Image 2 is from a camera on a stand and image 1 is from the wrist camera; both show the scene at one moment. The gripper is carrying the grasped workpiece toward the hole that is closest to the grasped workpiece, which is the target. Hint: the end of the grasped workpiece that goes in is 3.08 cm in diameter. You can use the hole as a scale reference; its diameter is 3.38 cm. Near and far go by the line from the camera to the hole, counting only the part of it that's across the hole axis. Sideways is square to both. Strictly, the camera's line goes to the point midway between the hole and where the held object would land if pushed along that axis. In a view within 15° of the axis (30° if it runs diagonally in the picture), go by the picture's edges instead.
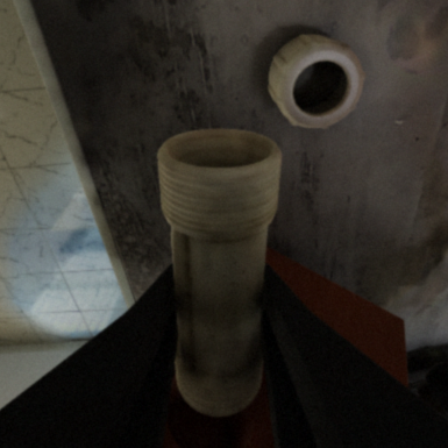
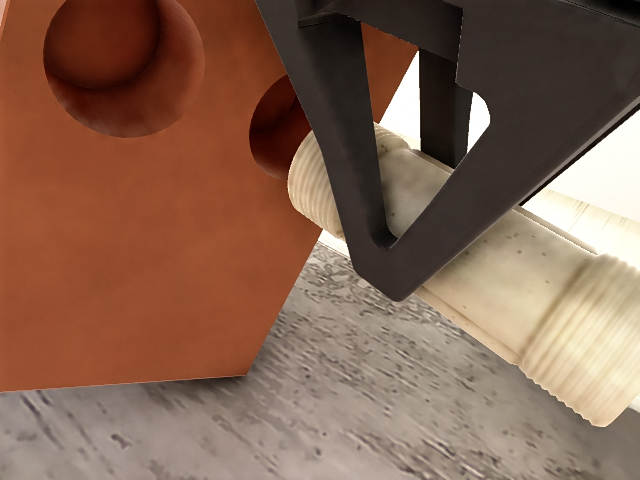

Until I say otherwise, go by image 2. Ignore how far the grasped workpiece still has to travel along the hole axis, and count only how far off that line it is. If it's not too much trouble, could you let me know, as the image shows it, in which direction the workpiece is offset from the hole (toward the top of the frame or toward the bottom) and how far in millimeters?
Toward the bottom of the frame, 3.4 mm
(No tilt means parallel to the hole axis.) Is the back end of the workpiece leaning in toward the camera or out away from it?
away
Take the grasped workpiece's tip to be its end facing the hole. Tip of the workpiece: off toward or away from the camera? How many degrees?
Toward, 14.0°
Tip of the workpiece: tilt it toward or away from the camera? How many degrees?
Away, 14.0°
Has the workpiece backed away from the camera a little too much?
Yes
